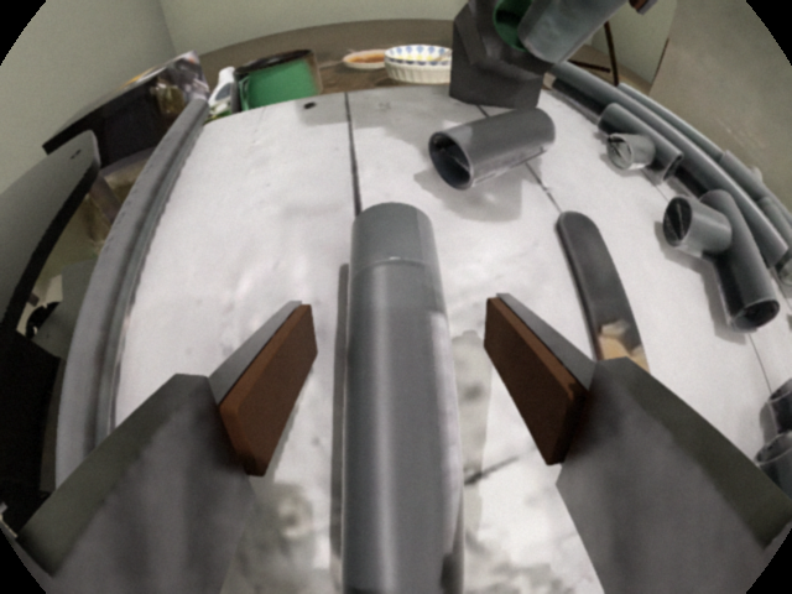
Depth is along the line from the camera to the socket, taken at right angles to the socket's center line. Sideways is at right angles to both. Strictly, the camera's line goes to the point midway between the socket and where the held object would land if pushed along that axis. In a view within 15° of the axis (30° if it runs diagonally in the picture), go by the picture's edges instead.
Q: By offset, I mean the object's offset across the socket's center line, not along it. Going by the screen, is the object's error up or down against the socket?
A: The error is down on the screen.
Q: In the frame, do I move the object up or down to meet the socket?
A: up
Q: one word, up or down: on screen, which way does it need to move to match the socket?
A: up
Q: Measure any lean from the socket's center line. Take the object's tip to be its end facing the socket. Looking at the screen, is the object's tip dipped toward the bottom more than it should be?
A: Yes
